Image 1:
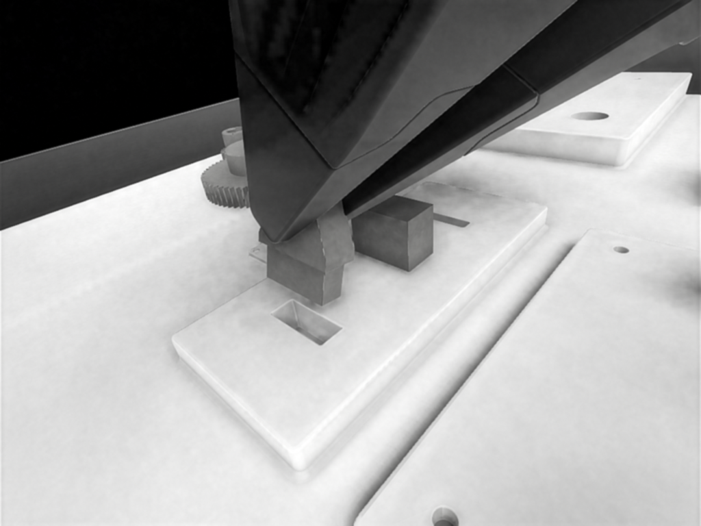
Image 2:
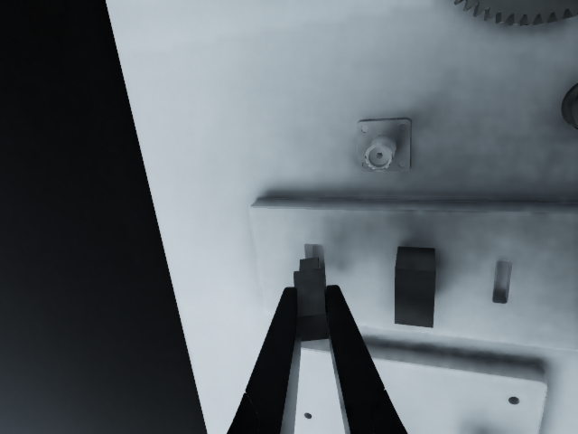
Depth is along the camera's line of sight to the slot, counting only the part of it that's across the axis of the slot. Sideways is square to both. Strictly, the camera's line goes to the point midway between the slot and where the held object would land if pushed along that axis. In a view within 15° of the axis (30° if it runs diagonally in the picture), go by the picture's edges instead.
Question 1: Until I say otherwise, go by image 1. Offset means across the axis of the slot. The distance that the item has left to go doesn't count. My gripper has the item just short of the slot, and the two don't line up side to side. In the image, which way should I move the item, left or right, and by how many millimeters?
Left, 1.3 mm
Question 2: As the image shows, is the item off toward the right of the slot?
Yes
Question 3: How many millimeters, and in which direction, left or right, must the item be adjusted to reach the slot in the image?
1.3 mm, left
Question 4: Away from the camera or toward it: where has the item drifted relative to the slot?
Away from it
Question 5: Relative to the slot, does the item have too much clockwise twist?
No.
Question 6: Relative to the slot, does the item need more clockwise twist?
Yes.
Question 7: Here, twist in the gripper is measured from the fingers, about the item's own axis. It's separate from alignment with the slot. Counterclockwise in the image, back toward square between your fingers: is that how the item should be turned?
No
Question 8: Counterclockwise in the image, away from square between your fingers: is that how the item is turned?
Yes
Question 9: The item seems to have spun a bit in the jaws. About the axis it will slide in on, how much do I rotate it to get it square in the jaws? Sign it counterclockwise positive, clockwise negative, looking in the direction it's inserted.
-6°
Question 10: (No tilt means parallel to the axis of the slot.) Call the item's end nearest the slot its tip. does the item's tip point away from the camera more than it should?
no
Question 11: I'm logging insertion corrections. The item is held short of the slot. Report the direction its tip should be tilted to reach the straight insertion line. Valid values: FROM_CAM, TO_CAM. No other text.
FROM_CAM
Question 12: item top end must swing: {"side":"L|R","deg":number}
{"side":"L","deg":14}
